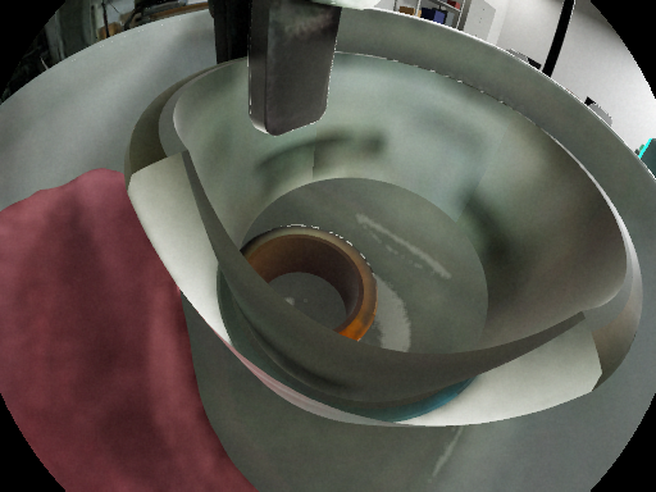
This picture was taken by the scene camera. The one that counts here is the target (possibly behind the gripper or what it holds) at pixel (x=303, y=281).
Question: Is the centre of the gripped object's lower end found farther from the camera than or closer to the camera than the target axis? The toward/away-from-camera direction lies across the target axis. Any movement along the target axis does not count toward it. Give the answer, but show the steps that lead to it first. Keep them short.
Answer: Lower end at (375, 257), target at (303, 281)
Gap along the axis ≈ 10.2 mm
Pushed straight on, it lands at (367, 275)
Its miss has a component of 22.1 px farther from the camera
Scale that way ≈ 2.86 px/mm
Offset = 22.1 / 2.86 = 7.7 mm
Answer: Farther
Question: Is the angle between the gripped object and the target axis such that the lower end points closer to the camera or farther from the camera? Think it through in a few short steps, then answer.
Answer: If it were straight, the gripped object would be seen about 37° from end-on
It's seen about 40° from end-on
Its top leans 40 - 37 = 3° farther from the camera, so its lower end points closer to the camera
Answer: Closer
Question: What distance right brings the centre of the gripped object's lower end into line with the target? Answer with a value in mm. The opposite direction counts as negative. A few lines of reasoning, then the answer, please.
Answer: Lower end at (375, 257), target at (303, 281)
Gap along the axis ≈ 10.2 mm
Pushed straight on, it lands at (367, 275)
Its miss has a component of 60.8 px right
Scale that way ≈ 3.29 px/mm
Offset = 60.8 / 3.29 = 18.5 mm
Answer: -18.5
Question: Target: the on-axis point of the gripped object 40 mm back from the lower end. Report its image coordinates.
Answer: (427, 121)
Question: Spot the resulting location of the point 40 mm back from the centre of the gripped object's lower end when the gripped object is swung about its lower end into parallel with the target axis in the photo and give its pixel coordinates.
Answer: (431, 127)
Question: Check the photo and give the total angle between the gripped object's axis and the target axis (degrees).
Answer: 3°
